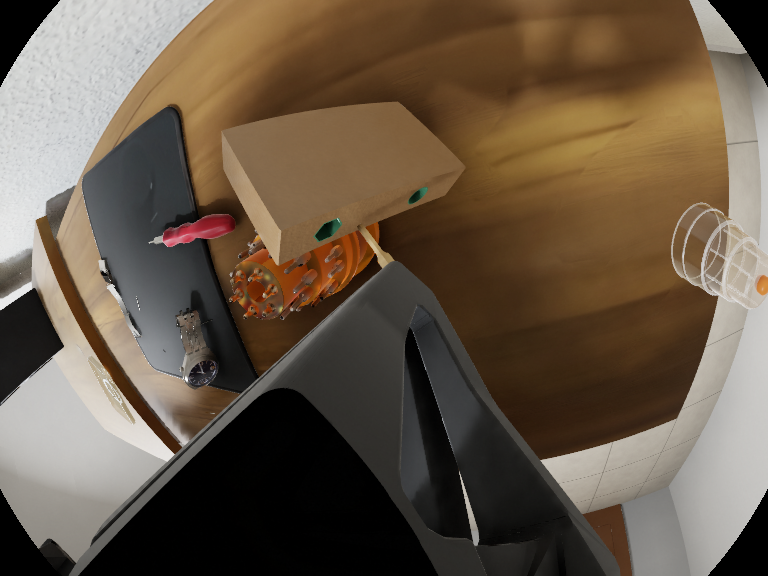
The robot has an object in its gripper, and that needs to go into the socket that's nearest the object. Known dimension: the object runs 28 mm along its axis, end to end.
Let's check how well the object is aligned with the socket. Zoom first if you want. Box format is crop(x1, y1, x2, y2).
crop(290, 180, 420, 310)
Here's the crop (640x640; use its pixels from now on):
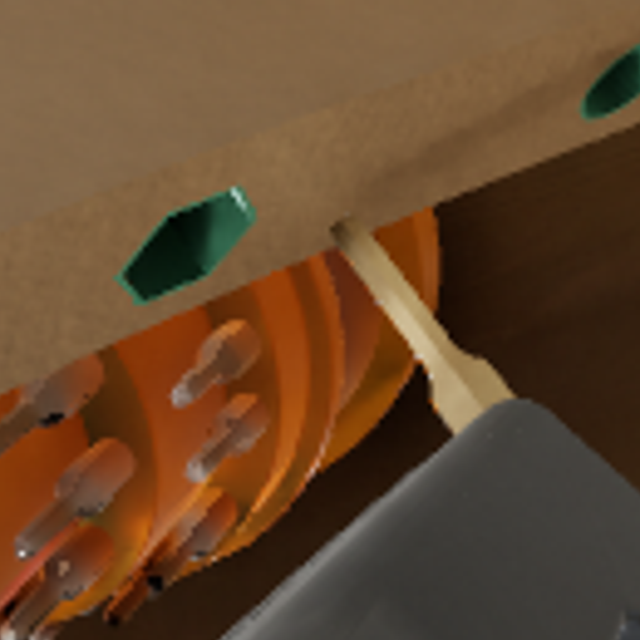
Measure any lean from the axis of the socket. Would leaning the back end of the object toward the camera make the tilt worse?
No
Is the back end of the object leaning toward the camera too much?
No
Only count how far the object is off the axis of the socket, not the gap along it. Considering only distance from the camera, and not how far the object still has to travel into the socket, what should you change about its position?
Move it closer to the camera
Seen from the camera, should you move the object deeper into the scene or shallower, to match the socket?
Shallower
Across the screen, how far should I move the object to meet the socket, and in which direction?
6.9 mm to the left
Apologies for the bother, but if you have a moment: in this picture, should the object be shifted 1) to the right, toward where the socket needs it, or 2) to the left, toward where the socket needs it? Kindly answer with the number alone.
2
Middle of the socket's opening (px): (188, 247)
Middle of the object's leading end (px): (337, 218)
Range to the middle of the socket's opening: 7.2 cm
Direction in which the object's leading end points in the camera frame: [-0.59, -0.81, 0.00]
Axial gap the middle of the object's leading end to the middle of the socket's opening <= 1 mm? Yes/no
Yes
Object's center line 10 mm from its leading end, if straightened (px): (447, 363)
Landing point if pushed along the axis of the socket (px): (332, 211)
